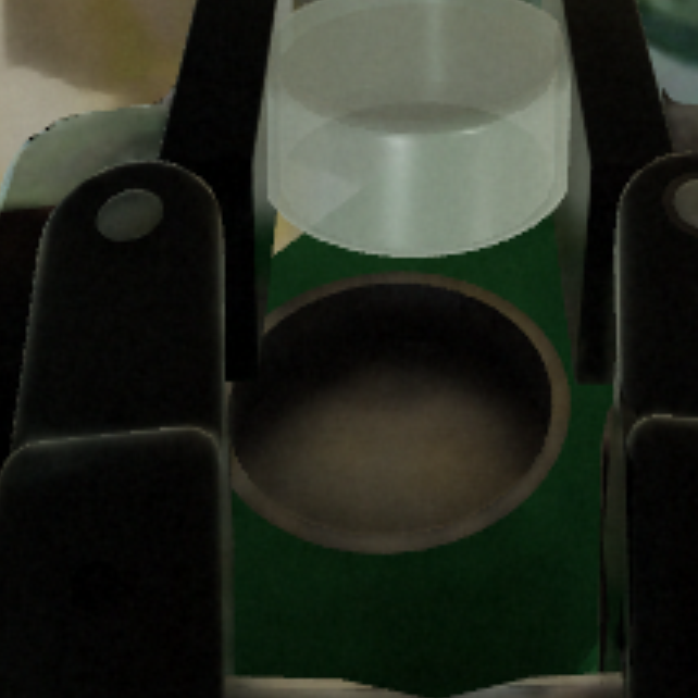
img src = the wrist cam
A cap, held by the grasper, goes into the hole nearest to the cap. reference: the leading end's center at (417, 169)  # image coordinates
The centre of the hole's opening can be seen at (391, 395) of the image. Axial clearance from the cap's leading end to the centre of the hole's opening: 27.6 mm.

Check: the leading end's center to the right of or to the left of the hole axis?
Right
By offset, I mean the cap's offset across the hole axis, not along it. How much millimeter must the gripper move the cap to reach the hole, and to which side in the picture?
2.6 mm to the left
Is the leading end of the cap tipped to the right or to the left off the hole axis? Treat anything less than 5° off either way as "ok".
ok
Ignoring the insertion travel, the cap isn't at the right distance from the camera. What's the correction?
Move it farther from the camera.
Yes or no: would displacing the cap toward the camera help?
No
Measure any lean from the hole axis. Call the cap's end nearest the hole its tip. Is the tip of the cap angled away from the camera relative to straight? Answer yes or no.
no
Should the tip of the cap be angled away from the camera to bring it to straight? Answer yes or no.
yes
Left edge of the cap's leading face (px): (258, 173)
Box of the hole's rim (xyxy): [228, 282, 551, 536]
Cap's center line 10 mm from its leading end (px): (417, 63)
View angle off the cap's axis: 60°
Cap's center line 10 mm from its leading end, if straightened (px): (417, 69)
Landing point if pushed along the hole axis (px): (418, 428)
